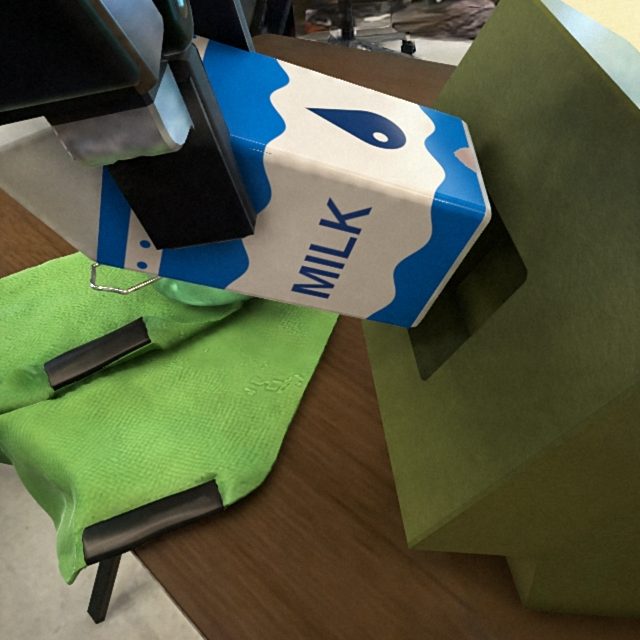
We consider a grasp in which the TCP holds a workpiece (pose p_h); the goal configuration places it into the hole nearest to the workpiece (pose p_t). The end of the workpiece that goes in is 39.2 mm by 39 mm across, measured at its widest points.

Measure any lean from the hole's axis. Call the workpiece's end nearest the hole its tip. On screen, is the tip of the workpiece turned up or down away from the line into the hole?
up
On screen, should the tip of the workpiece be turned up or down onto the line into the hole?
down
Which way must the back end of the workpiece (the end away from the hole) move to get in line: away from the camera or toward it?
Toward it
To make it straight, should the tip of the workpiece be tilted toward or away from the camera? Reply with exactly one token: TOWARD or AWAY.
AWAY
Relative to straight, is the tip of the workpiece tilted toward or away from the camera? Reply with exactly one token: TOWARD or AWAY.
TOWARD
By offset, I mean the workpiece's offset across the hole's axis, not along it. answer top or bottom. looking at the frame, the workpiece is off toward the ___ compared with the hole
top
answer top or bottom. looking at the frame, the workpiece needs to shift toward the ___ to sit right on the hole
bottom
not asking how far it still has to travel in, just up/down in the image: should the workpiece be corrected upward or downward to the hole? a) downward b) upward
a
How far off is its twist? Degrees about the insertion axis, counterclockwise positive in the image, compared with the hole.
-2
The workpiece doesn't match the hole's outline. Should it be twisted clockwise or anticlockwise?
anticlockwise
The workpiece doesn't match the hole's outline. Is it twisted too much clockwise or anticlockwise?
clockwise
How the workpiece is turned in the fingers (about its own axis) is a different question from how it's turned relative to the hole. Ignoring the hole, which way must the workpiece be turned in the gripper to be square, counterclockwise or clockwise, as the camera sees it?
It must be turned clockwise in the gripper.
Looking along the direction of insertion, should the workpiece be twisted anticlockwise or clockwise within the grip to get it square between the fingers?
clockwise
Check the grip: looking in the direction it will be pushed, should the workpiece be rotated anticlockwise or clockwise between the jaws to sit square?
It should be rotated clockwise between the jaws.
